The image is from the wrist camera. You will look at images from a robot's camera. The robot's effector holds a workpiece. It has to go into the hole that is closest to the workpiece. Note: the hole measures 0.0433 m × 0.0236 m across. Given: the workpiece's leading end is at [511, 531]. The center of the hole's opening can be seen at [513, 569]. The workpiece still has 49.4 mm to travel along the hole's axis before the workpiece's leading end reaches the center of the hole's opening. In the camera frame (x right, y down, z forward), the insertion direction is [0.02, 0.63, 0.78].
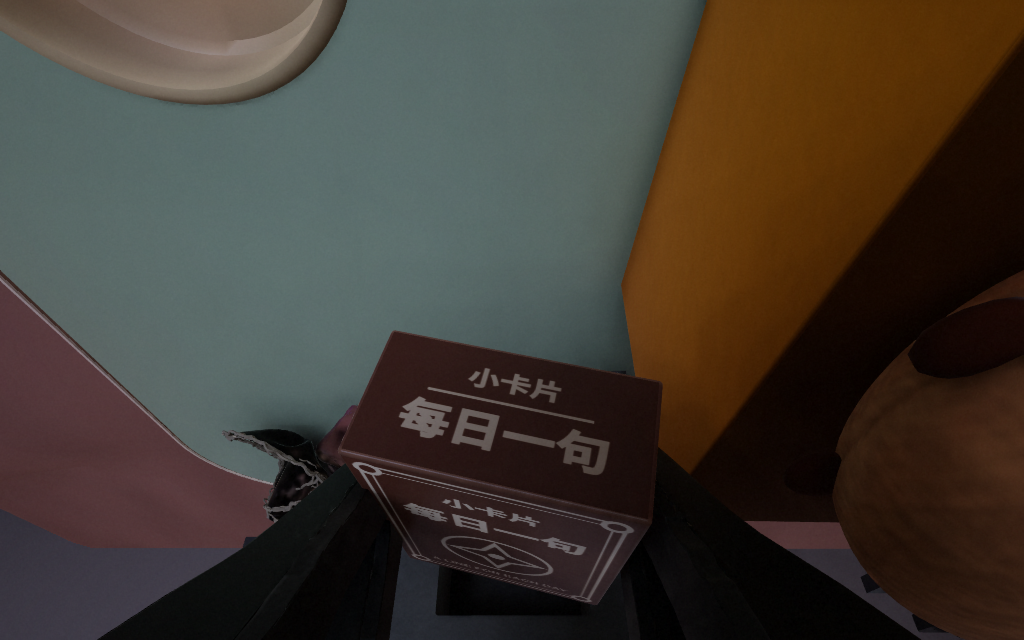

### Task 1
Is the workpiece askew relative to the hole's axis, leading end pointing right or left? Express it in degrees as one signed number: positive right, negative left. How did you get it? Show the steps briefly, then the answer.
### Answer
Leading end at [511, 531]
50 mm back along its center line: [506, 430]
If it were straight, that would be at [503, 418]
The difference has a component of 4.0 px right
At about 7.14 px/mm, that's 4.0 / 7.14 = 0.6 mm
Its back end leans asin(0.6 / 50) = 1° that way, so its leading end points left
=> -1
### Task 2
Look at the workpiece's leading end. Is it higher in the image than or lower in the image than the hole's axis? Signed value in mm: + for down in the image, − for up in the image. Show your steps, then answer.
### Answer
Leading end at [511, 531], hole at [513, 569]
Gap along the axis ≈ 49.4 mm
Pushed straight in, it lands at [515, 586]
Its miss has a component of 17.0 px down in the image
Scale that way ≈ 3.75 px/mm
Offset = 17.0 / 3.75 = 4.5 mm
=> 4.5
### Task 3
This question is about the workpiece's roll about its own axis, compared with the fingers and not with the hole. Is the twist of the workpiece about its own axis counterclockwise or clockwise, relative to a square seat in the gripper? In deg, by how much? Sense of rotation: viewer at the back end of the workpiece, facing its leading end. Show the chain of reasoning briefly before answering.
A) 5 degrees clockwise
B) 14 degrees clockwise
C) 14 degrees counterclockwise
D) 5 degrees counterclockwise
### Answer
Across its leading end, its midline runs from [423, 510] to [604, 554]
Square in the fingers, that would run from [419, 532] to [604, 531]
So it's rolled about 14° clockwise
=> B
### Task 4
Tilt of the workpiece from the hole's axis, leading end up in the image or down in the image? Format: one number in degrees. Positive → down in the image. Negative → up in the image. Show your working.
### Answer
Leading end at [511, 531]
50 mm back along its center line: [506, 430]
If it were straight, that would be at [503, 418]
The difference has a component of 11.4 px down in the image
At about 6.44 px/mm, that's 11.4 / 6.44 = 1.8 mm
Its back end leans asin(1.8 / 50) = 2° that way, so its leading end points up in the image
=> -2
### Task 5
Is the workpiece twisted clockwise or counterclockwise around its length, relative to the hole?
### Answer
Clockwise
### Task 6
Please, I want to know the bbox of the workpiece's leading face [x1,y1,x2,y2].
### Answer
[408, 467, 610, 606]
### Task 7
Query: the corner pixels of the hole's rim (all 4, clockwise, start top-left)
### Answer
[442, 528], [584, 528], [591, 615], [435, 615]
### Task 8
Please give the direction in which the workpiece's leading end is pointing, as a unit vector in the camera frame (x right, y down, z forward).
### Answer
[0.01, 0.60, 0.80]
